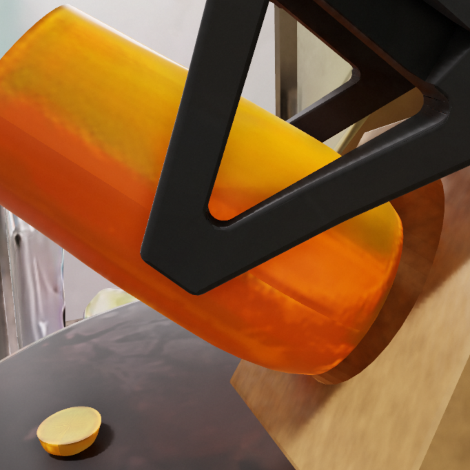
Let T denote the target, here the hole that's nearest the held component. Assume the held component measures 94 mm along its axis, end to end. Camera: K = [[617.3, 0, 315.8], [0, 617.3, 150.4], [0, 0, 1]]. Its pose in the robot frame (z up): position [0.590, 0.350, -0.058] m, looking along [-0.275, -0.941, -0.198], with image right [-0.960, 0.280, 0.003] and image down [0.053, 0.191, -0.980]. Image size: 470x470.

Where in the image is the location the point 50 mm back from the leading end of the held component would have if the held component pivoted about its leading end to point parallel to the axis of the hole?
(181, 186)
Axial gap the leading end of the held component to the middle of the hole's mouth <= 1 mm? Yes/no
Yes
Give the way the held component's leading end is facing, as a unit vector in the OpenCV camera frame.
[0.81, 0.54, 0.23]
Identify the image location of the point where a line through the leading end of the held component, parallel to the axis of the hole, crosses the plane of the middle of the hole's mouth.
(350, 287)
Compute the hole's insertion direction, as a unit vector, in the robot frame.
[-0.82, 0.12, -0.56]
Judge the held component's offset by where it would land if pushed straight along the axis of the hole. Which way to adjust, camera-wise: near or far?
Near.
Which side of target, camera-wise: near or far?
Far.
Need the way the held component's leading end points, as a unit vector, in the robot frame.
[-0.81, 0.12, -0.57]
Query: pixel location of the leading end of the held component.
(349, 286)
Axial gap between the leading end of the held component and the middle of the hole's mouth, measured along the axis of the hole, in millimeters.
0 mm
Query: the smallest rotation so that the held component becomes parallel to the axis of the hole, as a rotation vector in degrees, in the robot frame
[0, 1, 0]
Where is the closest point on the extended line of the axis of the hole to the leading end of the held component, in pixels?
(369, 265)
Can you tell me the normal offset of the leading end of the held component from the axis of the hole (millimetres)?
9 mm
